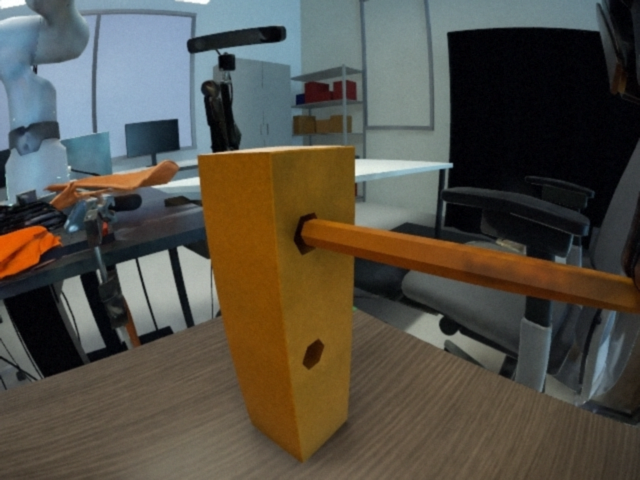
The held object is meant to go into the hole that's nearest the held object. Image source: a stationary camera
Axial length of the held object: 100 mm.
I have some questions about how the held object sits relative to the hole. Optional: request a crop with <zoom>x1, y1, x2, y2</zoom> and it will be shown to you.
<zoom>200, 110, 410, 320</zoom>
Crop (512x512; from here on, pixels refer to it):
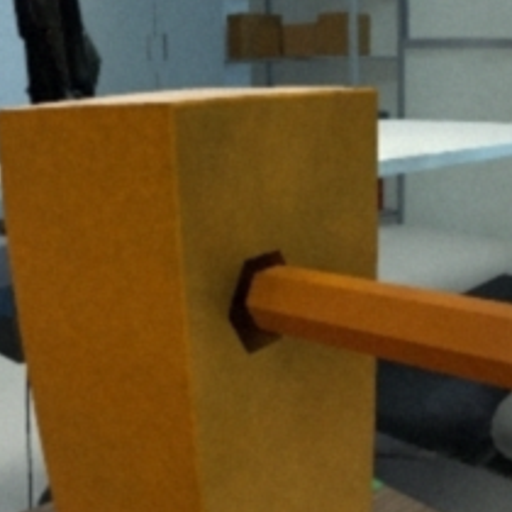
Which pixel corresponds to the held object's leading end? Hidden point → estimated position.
[263, 295]
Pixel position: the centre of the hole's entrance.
[263, 301]
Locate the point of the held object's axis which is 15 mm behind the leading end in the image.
[374, 316]
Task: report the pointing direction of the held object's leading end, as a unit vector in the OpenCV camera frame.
[-0.75, -0.15, 0.64]
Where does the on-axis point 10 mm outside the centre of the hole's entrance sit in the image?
[331, 318]
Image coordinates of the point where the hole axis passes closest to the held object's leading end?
[286, 307]
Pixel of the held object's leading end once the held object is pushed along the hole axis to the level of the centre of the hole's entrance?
[241, 290]
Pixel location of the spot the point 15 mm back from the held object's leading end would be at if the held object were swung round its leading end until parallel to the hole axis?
[376, 322]
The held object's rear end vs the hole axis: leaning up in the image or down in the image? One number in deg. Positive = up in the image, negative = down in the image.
2
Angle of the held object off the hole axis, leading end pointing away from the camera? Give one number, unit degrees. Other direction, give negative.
3
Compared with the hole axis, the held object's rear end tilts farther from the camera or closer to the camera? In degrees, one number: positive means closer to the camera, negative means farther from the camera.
3
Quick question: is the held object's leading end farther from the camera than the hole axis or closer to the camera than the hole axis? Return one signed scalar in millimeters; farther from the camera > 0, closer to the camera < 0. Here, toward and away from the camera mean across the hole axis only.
-4.4
